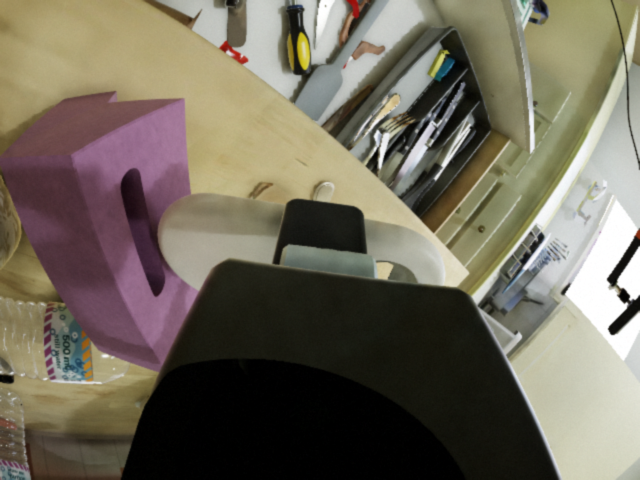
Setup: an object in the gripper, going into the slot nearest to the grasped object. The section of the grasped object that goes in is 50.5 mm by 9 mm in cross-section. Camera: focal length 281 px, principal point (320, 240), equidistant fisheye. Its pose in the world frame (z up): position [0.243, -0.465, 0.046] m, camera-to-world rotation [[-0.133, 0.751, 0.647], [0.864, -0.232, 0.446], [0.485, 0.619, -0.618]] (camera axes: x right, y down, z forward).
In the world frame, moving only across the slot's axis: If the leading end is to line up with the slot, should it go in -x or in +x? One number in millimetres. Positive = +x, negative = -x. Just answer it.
-6.9

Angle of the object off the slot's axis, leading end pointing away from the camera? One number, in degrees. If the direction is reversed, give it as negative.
2

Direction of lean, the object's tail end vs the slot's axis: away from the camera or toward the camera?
toward

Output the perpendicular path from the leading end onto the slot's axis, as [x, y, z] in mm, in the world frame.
[-6.9, -3.8, 5.9]

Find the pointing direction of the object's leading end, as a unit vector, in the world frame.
[-0.01, -0.81, -0.59]

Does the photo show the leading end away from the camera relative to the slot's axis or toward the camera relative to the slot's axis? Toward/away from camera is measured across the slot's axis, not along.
away

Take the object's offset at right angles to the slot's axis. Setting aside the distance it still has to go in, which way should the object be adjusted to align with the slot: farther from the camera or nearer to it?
Nearer

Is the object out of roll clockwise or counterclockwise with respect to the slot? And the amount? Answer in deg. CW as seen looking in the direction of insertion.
counterclockwise, 6°

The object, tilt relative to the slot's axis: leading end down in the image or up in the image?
up

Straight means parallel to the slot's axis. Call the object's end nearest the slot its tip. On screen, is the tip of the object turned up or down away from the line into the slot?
up

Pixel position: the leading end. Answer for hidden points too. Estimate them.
(161, 242)

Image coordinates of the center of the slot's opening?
(144, 240)

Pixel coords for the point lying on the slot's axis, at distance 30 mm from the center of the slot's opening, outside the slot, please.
(222, 253)

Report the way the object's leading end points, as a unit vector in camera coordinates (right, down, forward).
[-0.98, -0.18, 0.00]

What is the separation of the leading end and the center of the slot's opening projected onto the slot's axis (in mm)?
1.7 mm

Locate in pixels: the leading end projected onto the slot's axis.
(148, 241)

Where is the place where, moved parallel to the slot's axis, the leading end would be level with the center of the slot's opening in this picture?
(158, 242)

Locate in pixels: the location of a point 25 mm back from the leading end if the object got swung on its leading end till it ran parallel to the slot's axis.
(221, 252)
